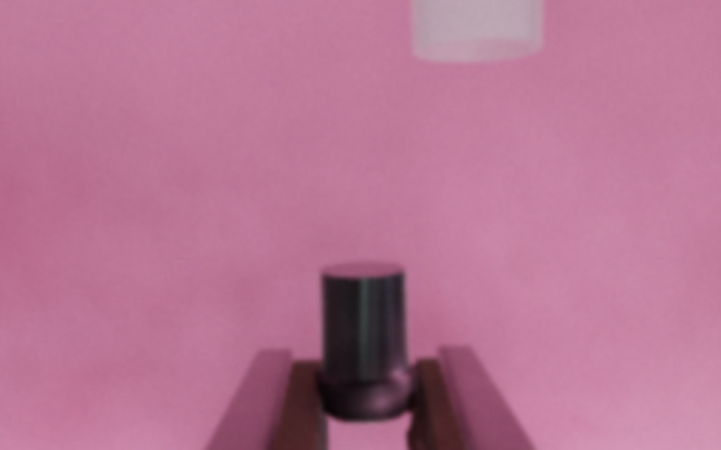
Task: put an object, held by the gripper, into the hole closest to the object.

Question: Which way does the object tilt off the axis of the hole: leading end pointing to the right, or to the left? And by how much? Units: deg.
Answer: Right, 1 degree

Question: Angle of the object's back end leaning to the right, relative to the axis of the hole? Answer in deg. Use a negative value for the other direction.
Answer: -1

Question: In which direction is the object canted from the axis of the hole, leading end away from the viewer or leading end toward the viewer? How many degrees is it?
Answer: Toward, 6 degrees

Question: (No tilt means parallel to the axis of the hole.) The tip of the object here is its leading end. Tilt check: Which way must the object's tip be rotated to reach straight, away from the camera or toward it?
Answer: The tip must be rotated 6° away from the camera.
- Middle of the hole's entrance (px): (477, 50)
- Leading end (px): (362, 269)
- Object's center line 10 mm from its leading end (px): (366, 387)
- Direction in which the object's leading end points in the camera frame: [-0.02, -0.94, -0.34]
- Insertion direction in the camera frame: [-0.04, -0.97, -0.24]

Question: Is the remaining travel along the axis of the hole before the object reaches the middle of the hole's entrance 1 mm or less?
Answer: No
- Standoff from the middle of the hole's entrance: 15.8 mm
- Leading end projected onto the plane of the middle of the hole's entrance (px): (353, 58)
